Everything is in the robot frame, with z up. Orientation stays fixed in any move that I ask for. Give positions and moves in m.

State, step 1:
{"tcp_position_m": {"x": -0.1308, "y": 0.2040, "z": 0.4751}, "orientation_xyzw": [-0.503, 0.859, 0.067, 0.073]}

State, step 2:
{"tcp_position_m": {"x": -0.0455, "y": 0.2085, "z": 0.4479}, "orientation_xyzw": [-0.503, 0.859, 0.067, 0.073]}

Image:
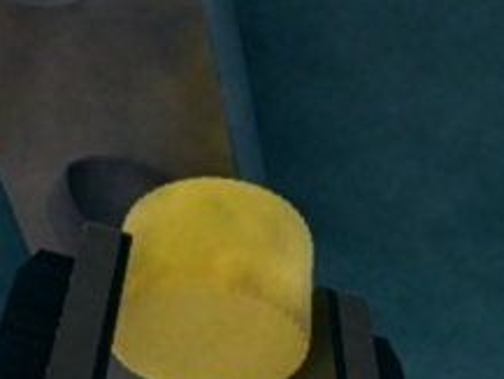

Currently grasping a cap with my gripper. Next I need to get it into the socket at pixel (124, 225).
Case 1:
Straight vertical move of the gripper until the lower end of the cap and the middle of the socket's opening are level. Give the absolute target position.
{"x": -0.0455, "y": 0.2085, "z": 0.4358}
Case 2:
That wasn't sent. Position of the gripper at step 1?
{"x": -0.1308, "y": 0.2040, "z": 0.4751}
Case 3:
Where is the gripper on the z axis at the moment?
0.4479
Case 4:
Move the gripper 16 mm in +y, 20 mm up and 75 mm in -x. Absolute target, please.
{"x": -0.1205, "y": 0.2245, "z": 0.4679}
